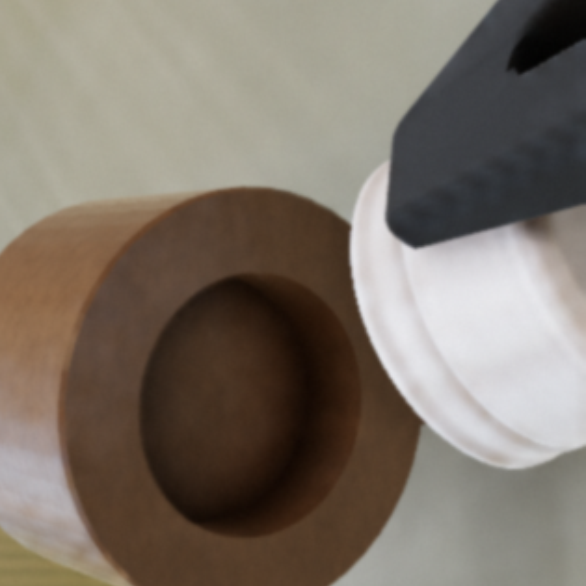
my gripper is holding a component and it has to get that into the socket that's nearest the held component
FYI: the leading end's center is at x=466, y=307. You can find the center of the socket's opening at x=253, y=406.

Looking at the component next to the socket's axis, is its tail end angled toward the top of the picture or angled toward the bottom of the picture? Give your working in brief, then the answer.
Leading end at x=466, y=307
10 mm back along its center line: x=561, y=268
If it were straight, that would be at x=553, y=310
The difference has a component of 43.5 px toward the top of the picture
At about 11.39 px/mm, that's 43.5 / 11.39 = 3.8 mm
Its tail end leans asin(3.8 / 10) = 22° that way, so its leading end points toward the bottom of the picture
So: Up

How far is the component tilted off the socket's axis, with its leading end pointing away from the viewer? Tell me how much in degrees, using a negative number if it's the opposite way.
-9

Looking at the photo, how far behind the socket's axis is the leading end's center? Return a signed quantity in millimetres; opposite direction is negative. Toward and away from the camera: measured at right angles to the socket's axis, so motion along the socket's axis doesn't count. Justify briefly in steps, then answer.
Leading end at x=466, y=307, socket at x=253, y=406
Gap along the axis ≈ 37.2 mm
Pushed straight in, it lands at x=230, y=299
Its miss has a component of 34.2 px toward the viewer
Scale that way ≈ 6.97 px/mm
Offset = 34.2 / 6.97 = 4.9 mm
So: -4.9

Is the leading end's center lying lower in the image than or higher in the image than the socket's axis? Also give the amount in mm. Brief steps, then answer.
Leading end at x=466, y=307, socket at x=253, y=406
Gap along the axis ≈ 37.2 mm
Pushed straight in, it lands at x=230, y=299
Its miss has a component of 103.9 px toward the top of the picture
Scale that way ≈ 8.35 px/mm
Offset = 103.9 / 8.35 = 12.4 mm
So: Higher, 12.4 mm
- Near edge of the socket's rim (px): x=139, y=397
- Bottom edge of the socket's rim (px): x=240, y=538
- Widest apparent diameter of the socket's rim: 266 px
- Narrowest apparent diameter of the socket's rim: 220 px
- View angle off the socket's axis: 37 deg
